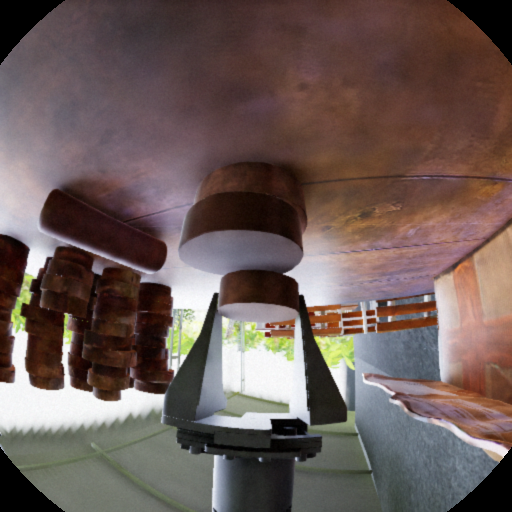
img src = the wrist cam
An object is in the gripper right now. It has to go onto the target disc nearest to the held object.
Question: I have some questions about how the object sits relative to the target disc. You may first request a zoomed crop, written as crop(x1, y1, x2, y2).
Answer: crop(140, 160, 370, 390)
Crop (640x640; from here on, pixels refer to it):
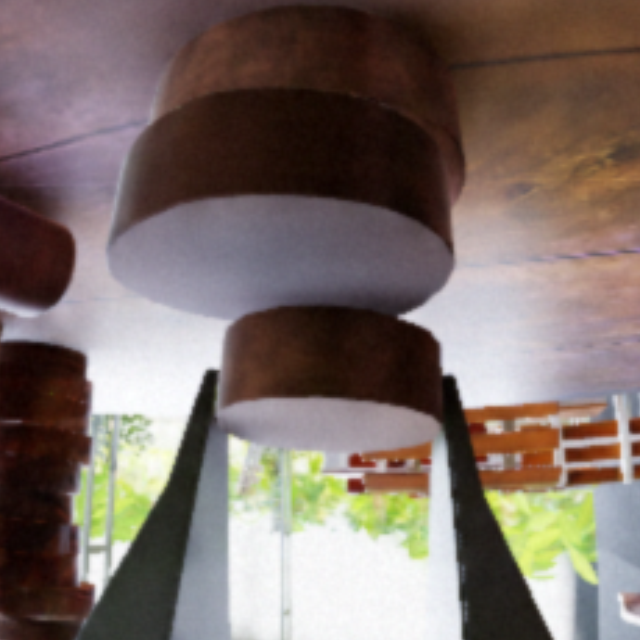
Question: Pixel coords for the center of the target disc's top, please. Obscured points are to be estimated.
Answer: (286, 280)
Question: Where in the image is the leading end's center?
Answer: (330, 352)
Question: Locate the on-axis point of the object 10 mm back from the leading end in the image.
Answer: (328, 394)
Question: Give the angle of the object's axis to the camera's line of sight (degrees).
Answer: 70.6
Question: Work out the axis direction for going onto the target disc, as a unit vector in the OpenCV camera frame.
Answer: [0.01, -0.93, 0.36]
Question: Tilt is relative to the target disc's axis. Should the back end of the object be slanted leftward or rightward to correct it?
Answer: It should be slanted rightward.
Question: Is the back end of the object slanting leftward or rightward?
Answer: It slants leftward.
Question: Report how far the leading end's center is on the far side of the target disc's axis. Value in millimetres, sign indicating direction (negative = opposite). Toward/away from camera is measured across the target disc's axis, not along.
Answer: 34.3
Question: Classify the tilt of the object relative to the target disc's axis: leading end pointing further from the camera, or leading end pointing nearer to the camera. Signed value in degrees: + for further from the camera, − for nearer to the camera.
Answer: 6.0
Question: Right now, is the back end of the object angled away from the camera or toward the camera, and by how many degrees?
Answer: Toward the camera, 6.0 degrees
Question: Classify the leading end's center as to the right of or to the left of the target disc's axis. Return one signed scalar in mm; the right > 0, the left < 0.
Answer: 9.2
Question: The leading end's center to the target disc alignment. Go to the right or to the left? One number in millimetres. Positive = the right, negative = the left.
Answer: -9.2
